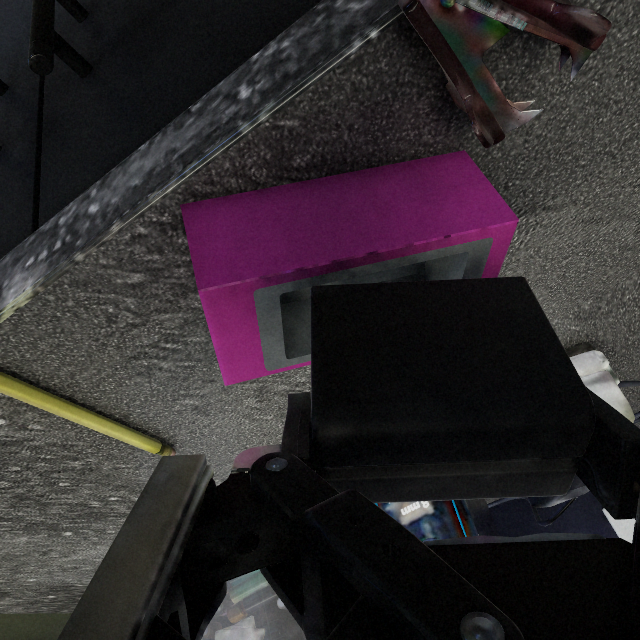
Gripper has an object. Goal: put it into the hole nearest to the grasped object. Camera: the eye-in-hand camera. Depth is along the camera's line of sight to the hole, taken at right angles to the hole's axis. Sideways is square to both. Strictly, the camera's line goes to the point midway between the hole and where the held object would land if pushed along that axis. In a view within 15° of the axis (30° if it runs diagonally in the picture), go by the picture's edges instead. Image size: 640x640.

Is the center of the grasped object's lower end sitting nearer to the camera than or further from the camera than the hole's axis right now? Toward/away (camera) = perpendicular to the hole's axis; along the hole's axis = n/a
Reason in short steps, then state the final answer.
Leading end at [413, 326], hole at [373, 308]
Gap along the axis ≈ 19.0 mm
Pushed straight in, it lands at [393, 287]
Its miss has a component of 9.4 px nearer to the camera
Scale that way ≈ 1.56 px/mm
Offset = 9.4 / 1.56 = 6.0 mm
So: Nearer

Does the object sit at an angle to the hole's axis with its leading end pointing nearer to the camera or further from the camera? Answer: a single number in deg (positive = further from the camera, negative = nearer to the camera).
18

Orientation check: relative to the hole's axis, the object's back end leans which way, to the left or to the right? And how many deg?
9 deg left

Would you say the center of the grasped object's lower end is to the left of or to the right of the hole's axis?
Right

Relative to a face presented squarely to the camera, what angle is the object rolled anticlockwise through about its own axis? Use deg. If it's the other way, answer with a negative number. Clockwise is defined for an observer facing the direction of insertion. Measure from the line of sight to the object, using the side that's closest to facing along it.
-15
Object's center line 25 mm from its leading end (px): [426, 377]
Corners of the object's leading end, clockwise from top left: [309, 285], [526, 275], [505, 363], [315, 372]
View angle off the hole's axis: 55 deg
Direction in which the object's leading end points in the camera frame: [-0.02, -0.62, 0.78]
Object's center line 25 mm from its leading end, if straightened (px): [444, 386]
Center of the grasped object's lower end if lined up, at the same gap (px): [392, 347]
